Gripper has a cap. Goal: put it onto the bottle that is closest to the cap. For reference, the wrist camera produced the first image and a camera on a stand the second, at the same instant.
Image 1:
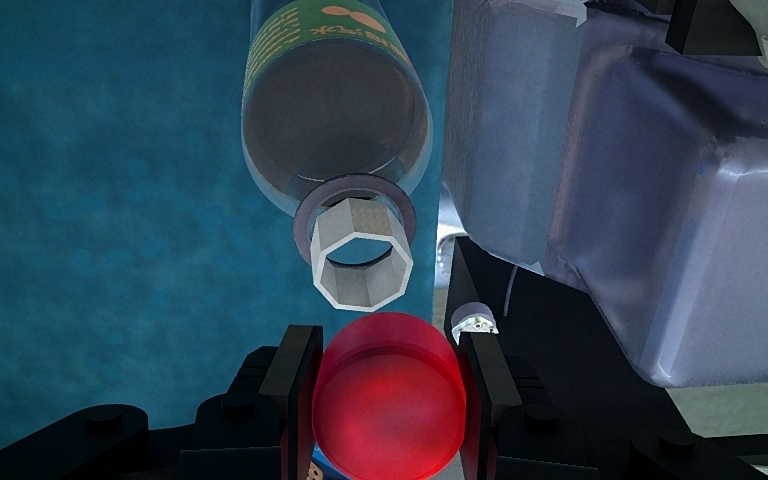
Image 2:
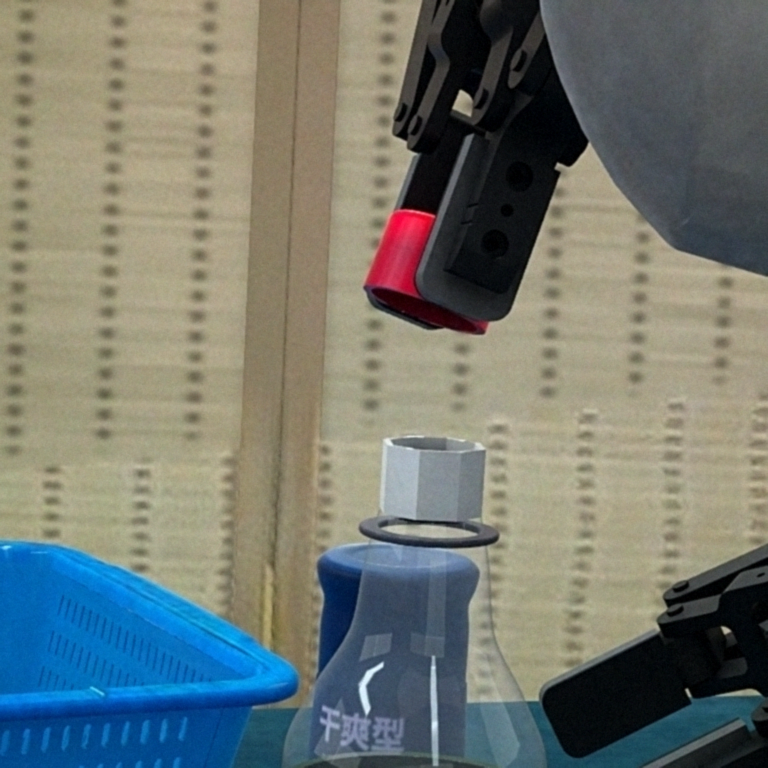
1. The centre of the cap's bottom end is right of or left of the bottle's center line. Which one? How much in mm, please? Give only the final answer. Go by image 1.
Right, 1 mm
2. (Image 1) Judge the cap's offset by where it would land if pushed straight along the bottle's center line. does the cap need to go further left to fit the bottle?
yes
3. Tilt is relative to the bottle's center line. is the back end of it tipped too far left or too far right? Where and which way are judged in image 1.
left
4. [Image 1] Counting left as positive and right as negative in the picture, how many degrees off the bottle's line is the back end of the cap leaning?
4.4°
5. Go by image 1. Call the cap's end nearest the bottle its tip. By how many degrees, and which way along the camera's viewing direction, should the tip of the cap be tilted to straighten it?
22.0° toward the camera
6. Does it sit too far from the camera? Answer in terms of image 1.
Yes.
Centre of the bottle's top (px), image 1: (363, 273)
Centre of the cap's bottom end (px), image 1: (389, 379)
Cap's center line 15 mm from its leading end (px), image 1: (389, 410)
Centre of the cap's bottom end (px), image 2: (424, 310)
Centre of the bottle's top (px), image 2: (434, 444)
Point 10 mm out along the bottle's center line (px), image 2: (437, 401)
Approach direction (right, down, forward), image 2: [-0.06, 0.99, 0.12]
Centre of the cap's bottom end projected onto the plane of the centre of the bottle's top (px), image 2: (415, 445)
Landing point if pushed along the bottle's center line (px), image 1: (371, 290)
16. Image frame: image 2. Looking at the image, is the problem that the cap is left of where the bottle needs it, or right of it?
It's left of it.
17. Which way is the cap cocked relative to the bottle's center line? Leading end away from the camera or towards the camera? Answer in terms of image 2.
Towards
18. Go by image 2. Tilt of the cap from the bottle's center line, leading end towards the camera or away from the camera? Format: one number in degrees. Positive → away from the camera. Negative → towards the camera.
-14.8
